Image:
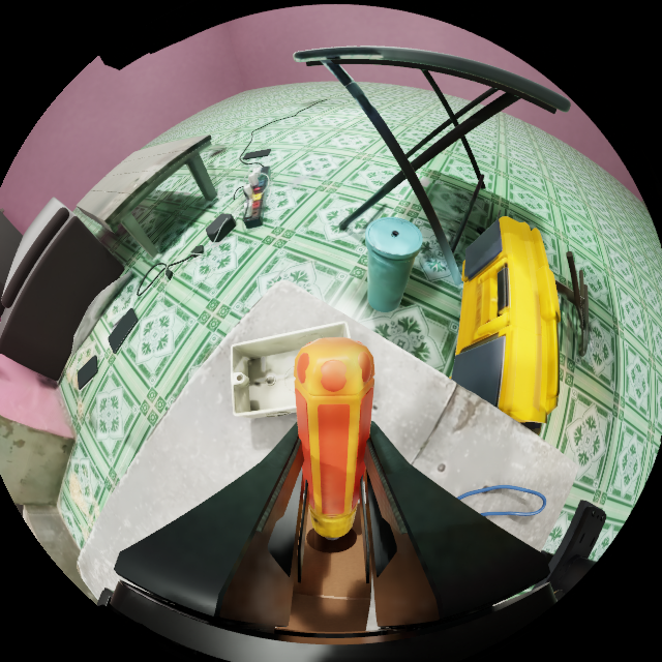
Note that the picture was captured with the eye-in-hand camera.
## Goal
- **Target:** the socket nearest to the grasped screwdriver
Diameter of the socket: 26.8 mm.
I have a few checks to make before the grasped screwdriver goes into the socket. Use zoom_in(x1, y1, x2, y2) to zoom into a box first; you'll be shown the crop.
zoom_in(200, 390, 410, 600)
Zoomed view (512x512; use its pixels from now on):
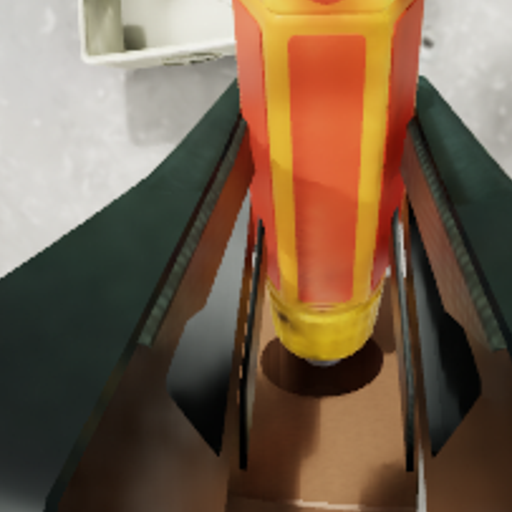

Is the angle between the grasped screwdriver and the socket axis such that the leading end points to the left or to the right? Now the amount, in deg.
left, 0.3°

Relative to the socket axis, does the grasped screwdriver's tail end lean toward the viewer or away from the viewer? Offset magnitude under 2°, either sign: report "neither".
toward

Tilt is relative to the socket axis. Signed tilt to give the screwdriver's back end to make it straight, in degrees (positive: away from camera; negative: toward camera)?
+23.6°
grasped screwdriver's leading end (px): (323, 348)
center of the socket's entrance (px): (322, 359)
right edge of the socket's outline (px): (384, 356)
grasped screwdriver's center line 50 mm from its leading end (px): (324, 216)
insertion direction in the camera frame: [0.01, 0.99, -0.12]
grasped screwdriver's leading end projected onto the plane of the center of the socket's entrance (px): (324, 357)
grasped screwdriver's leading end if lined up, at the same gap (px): (321, 350)
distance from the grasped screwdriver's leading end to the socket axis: 0.8 mm
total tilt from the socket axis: 23.6°
